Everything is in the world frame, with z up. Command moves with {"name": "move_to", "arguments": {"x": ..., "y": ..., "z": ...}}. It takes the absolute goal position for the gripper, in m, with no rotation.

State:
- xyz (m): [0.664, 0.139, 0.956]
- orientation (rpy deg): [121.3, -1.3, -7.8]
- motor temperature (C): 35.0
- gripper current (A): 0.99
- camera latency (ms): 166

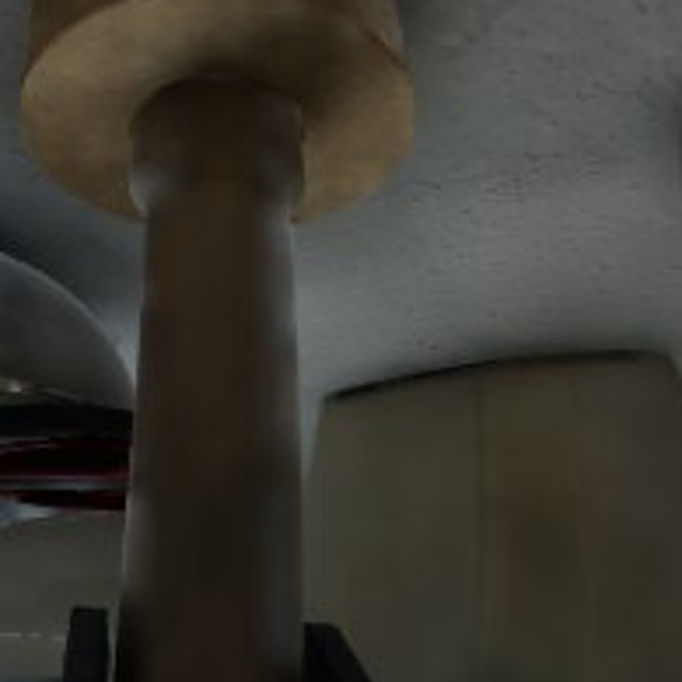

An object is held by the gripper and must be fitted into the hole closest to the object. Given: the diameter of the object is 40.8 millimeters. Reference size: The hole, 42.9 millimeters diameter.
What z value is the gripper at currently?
0.956 m
